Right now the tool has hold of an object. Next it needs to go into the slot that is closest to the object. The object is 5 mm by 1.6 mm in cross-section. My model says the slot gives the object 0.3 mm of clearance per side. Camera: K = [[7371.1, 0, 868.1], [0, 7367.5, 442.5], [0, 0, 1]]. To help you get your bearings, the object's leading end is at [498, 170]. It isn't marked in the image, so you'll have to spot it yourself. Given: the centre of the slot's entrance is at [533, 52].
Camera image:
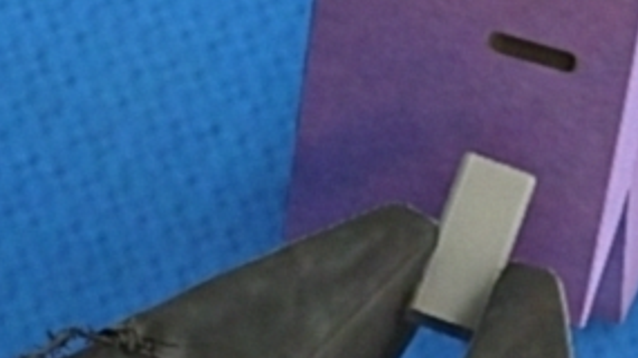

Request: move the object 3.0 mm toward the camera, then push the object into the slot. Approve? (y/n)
No. Twist the object 6° counterclockwise, as seen from its back end. Then make that move, and guide it straight in.
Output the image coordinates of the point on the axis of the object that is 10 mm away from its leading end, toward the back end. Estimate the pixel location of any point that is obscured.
[455, 289]
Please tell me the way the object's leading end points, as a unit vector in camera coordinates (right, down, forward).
[0.25, -0.79, 0.56]
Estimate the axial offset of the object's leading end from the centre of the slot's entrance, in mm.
7.7 mm
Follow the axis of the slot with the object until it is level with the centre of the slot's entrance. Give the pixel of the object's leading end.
[529, 79]
